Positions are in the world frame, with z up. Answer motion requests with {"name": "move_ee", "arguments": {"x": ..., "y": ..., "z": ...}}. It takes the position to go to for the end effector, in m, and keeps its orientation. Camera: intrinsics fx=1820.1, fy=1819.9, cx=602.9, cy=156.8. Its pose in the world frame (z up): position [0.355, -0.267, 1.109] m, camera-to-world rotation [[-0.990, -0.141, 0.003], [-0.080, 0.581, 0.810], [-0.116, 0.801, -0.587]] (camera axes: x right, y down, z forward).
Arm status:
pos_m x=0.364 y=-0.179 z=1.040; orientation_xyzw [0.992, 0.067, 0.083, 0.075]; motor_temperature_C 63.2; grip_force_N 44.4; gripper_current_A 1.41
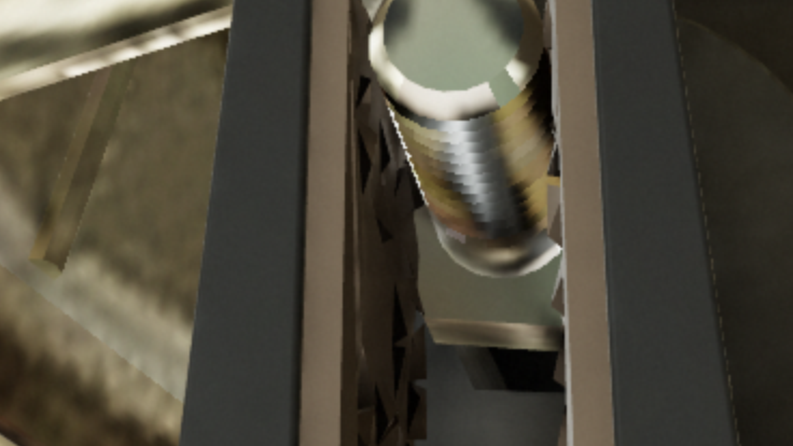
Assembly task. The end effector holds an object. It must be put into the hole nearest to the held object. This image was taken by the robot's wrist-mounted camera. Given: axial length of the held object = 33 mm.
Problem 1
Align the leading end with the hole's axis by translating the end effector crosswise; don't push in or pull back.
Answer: {"name": "move_ee", "arguments": {"x": 0.363, "y": -0.179, "z": 1.040}}

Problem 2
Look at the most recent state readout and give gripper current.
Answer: 1.41 A
